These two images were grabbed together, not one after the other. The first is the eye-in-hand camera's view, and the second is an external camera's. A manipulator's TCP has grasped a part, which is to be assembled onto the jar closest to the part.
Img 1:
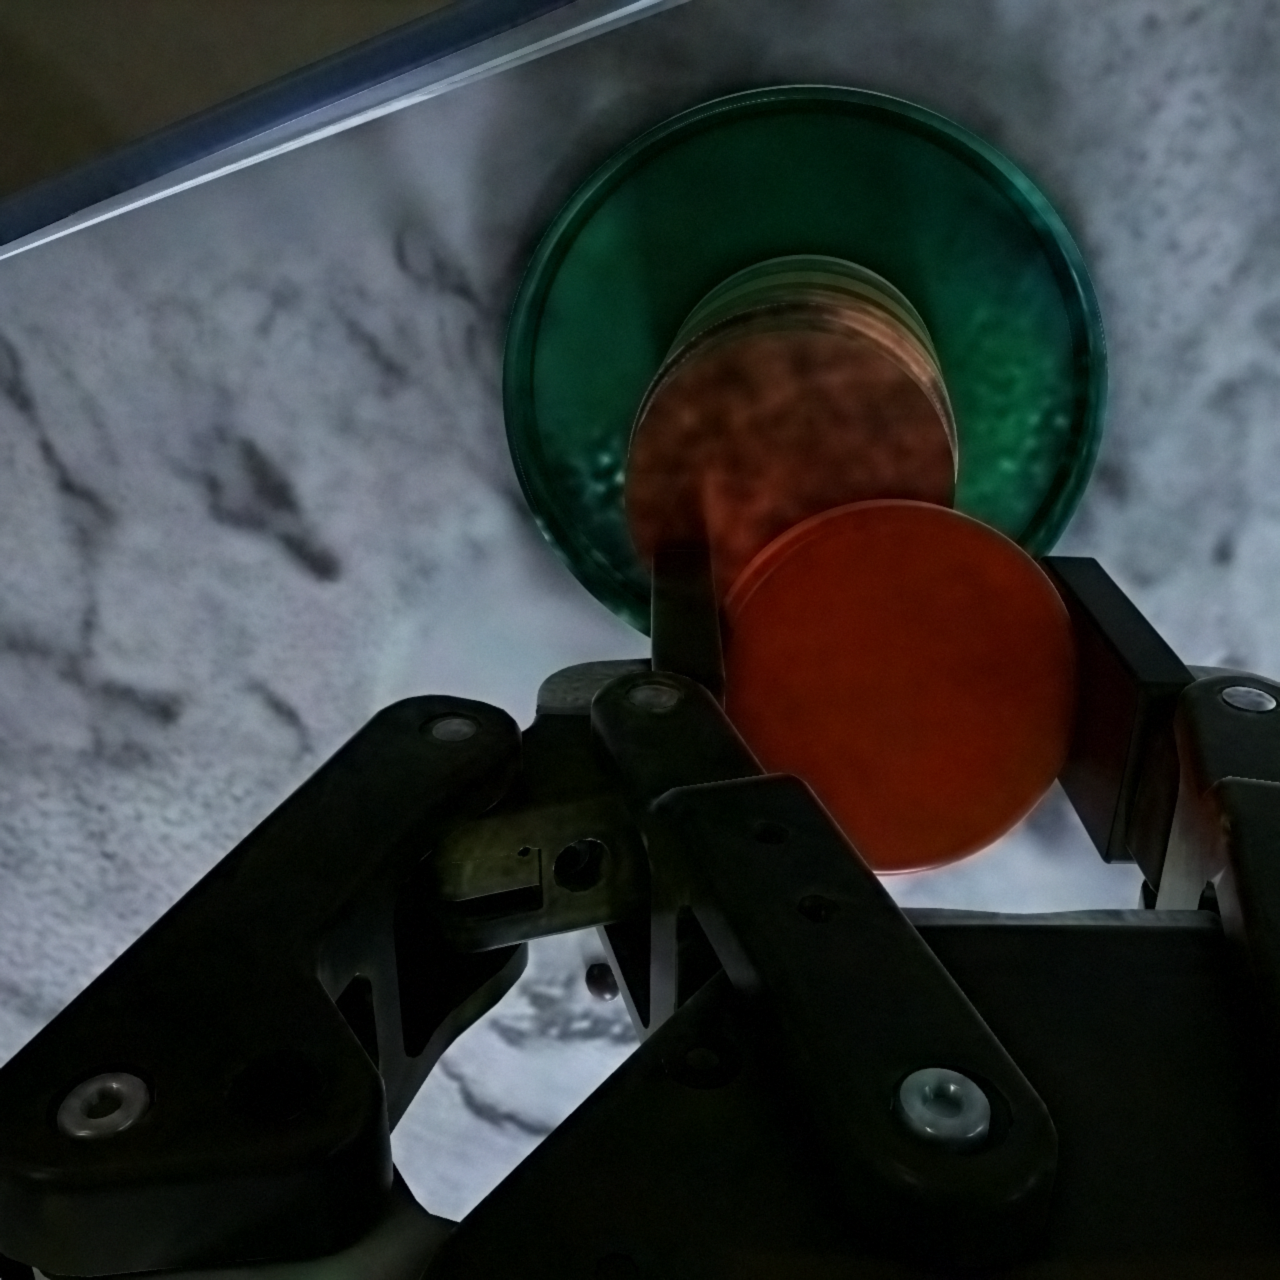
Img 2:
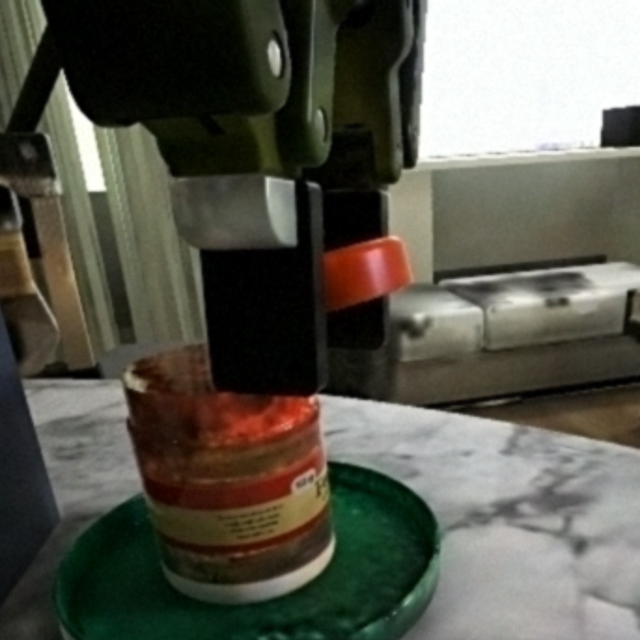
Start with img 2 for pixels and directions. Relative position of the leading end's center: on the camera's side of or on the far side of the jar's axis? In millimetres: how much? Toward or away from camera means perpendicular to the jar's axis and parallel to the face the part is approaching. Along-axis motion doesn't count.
Far side, 3.1 mm

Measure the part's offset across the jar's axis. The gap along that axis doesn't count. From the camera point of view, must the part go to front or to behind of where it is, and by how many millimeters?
To front, 3.1 mm
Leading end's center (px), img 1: [880, 679]
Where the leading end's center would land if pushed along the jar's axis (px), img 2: [320, 349]

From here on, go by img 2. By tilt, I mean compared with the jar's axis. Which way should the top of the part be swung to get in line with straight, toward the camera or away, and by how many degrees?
Toward the camera, 10.9°
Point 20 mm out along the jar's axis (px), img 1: [786, 557]

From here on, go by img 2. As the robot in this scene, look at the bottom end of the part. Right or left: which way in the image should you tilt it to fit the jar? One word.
left

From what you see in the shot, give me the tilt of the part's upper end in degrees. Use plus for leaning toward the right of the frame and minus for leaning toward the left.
-11.0°
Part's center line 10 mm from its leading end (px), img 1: [896, 699]
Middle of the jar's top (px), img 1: [786, 495]
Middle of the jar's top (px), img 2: [215, 363]
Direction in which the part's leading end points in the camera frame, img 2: [0.27, 0.93, 0.26]
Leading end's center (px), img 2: [317, 310]
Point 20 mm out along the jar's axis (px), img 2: [201, 268]
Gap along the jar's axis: 8.8 mm
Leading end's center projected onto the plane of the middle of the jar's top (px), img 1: [876, 647]
